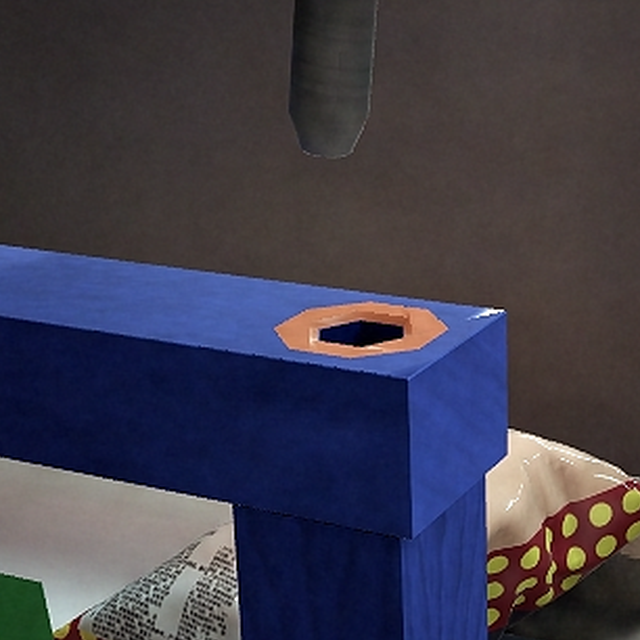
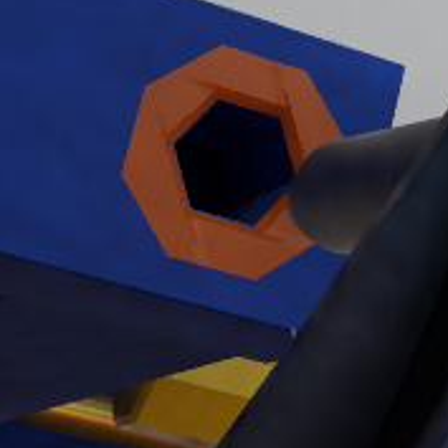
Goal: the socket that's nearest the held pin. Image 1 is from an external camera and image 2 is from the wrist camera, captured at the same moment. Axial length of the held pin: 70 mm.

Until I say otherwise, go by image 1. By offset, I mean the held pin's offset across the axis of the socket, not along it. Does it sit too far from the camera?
No.
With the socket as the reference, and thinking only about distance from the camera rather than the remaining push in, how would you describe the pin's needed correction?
Further from the camera
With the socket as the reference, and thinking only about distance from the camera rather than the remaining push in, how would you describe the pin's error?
Closer to the camera than the target
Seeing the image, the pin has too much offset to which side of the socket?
The left
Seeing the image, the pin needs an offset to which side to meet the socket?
The right
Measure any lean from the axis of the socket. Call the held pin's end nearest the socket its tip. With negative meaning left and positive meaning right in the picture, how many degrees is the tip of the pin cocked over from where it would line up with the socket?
-6°
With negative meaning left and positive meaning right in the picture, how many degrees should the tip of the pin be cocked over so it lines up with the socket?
6°
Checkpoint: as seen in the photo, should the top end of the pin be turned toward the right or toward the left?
left
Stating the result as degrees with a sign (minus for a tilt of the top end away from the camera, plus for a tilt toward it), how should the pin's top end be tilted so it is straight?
-5°
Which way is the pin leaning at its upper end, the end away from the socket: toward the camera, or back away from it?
Toward the camera
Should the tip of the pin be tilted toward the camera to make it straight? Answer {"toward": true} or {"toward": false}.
{"toward": true}
